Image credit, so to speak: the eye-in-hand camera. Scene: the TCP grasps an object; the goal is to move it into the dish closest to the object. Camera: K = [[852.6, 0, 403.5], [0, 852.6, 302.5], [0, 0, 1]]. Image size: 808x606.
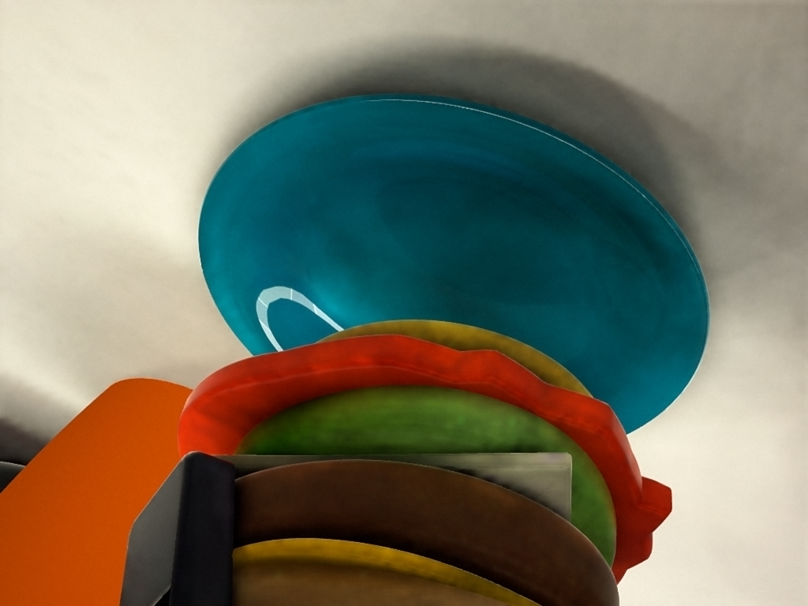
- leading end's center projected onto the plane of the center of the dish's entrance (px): (460, 337)
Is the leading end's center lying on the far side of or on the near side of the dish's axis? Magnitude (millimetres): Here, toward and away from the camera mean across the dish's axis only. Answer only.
far side, 4.7 mm
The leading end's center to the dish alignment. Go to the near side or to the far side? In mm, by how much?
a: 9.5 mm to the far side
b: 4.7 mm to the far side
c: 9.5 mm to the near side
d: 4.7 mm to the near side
d
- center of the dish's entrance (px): (438, 314)
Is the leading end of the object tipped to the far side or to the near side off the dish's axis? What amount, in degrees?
far side, 1°
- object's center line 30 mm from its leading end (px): (411, 575)
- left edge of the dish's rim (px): (218, 250)
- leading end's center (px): (437, 421)
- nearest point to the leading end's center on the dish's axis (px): (412, 398)
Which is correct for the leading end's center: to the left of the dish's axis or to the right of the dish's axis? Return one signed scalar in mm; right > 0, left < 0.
5.4
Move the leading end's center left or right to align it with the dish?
left
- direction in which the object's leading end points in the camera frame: [0.17, -0.73, 0.66]
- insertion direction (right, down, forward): [0.25, -0.72, 0.65]
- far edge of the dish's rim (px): (405, 435)
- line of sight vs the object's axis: 56°
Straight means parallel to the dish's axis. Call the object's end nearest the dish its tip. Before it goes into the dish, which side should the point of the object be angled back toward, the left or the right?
It should be angled back toward the right.
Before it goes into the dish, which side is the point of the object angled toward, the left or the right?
It's angled toward the left.
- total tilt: 5°
